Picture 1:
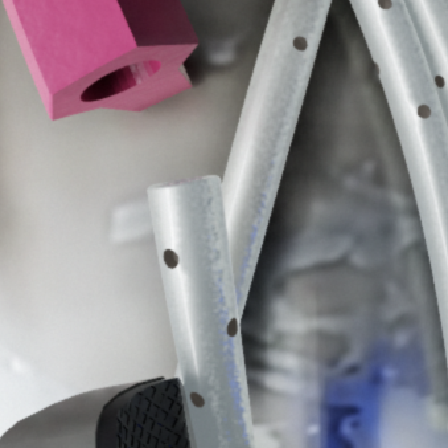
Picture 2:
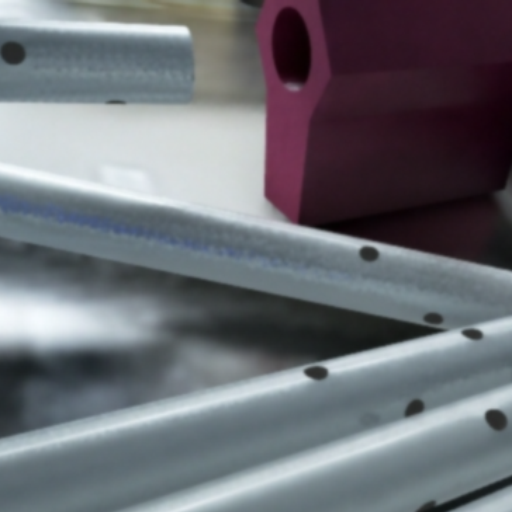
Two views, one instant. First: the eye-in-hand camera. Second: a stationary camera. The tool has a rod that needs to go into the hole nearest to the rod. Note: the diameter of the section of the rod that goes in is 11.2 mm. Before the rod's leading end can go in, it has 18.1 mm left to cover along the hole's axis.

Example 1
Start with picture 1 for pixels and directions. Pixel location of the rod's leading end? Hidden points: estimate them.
(183,180)

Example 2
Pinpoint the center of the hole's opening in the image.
(120,81)

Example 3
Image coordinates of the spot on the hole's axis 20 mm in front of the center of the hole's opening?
(172,198)

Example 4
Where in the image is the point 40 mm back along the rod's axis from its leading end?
(219,406)

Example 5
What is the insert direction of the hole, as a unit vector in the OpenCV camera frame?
[-0.38, -0.85, -0.36]

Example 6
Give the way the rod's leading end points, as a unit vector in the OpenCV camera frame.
[-0.12, -0.91, -0.40]

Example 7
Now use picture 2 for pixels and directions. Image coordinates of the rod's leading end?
(190,66)

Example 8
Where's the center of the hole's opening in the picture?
(290,49)

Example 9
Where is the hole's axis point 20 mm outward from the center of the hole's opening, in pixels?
(171,56)

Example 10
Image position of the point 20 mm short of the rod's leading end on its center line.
(43,61)

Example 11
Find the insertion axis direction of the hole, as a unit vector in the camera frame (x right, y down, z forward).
[0.82, -0.21, 0.53]

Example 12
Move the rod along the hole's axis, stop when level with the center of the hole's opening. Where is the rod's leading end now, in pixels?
(297,59)

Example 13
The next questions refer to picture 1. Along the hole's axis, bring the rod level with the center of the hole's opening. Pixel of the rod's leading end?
(136,74)

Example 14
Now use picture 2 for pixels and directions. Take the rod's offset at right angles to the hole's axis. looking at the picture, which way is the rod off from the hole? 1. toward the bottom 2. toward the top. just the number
1

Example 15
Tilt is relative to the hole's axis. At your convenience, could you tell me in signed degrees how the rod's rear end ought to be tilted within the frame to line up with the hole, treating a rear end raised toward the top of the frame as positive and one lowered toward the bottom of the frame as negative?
-5°

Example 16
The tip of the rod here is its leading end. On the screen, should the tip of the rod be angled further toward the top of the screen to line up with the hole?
Yes

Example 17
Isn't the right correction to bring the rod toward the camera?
No

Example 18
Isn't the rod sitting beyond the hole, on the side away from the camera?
No

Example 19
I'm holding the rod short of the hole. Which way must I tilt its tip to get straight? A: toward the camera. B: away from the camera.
B

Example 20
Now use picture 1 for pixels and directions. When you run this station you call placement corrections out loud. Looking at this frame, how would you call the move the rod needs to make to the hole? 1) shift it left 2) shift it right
1

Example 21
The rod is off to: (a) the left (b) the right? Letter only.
b
